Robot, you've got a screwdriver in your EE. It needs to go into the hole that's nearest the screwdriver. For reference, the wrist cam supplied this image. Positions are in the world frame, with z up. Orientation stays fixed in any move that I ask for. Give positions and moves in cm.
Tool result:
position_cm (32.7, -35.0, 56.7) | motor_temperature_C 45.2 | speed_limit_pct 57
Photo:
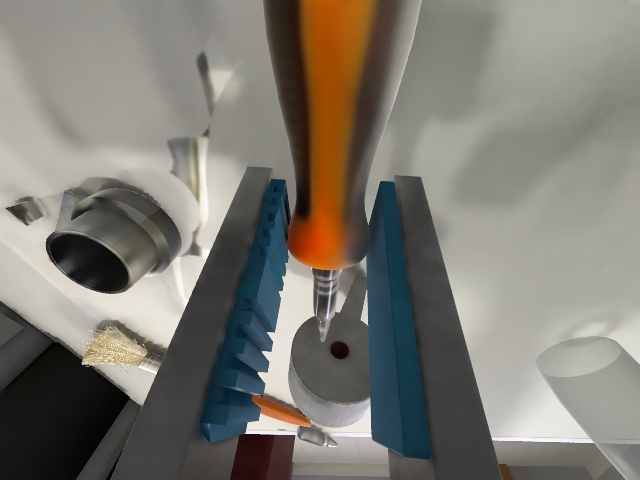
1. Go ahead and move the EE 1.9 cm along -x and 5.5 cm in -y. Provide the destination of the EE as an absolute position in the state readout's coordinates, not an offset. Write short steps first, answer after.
Now at (32.7, -35.0, 56.7)
Move by (-1.9, -5.5, 0.0)
x: 32.7 - 1.9 = 30.8
y: -35.0 - 5.5 = -40.5
z: 56.7 + 0.0 = 56.7
Answer: (30.8, -40.5, 56.7)
